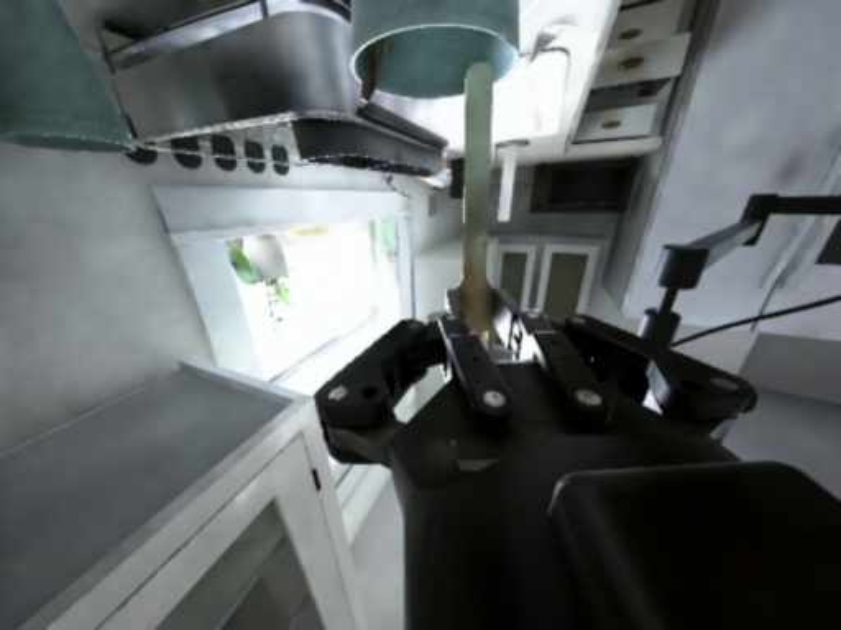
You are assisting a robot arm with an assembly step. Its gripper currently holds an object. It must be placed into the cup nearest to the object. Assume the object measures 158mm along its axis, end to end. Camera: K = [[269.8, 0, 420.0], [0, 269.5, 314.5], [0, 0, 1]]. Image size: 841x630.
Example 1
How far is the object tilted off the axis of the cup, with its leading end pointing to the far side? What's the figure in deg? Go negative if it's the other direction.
7

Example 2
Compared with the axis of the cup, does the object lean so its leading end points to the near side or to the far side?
far side

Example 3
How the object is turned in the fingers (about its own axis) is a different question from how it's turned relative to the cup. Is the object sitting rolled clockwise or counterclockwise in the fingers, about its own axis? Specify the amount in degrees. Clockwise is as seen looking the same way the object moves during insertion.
Can't tell exactly from this view: somewhere between 12° clockwise and 16° counterclockwise. I'd look again from closer, or from another side.

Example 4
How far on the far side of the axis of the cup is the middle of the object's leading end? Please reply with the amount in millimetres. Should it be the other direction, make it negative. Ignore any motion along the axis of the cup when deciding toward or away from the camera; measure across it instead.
-11

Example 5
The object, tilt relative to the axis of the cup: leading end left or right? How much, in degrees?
left, 1°

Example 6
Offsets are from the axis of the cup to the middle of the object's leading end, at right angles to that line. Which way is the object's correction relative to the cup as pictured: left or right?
Left

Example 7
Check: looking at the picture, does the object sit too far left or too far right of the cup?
Too far right

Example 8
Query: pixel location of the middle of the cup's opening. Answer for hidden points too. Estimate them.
(433,71)

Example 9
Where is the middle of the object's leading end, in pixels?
(479,63)

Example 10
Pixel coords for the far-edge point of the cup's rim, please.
(437,98)

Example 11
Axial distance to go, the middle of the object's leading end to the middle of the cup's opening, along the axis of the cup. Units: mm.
2 mm

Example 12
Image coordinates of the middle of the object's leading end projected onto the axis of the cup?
(433,75)

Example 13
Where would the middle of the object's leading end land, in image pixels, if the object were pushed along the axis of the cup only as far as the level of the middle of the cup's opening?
(479,58)
